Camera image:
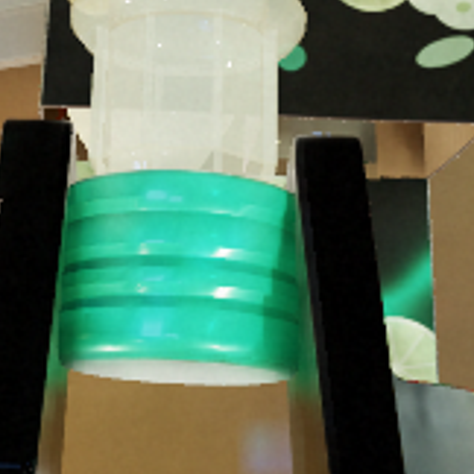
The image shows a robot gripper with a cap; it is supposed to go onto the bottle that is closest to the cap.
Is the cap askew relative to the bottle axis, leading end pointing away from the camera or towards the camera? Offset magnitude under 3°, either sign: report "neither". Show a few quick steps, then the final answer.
Leading end at (181, 198)
10 mm back along its center line: (178, 295)
If it were straight, that would be at (178, 295)
The difference has a component of 0.3 px towards the camera
At about 1.37 px/mm, that's 0.3 / 1.37 = 0.2 mm
Its tail end leans asin(0.2 / 10) = 1° that way, so its leading end points away from the camera
So: neither

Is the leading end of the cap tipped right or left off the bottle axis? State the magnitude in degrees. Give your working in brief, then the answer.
Leading end at (181, 198)
10 mm back along its center line: (178, 295)
If it were straight, that would be at (178, 295)
The difference has a component of 0.0 px left
At about 9.83 px/mm, that's 0.0 / 9.83 = 0.0 mm
Its tail end leans asin(0.0 / 10) = 0° that way
So: 0°
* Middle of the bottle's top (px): (182, 169)
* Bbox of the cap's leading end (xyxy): [59, 165, 305, 225]
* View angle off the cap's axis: 76°
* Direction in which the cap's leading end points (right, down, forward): [0.06, -0.92, 0.39]
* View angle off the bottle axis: 76°
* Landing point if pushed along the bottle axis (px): (182, 176)
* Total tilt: 1°
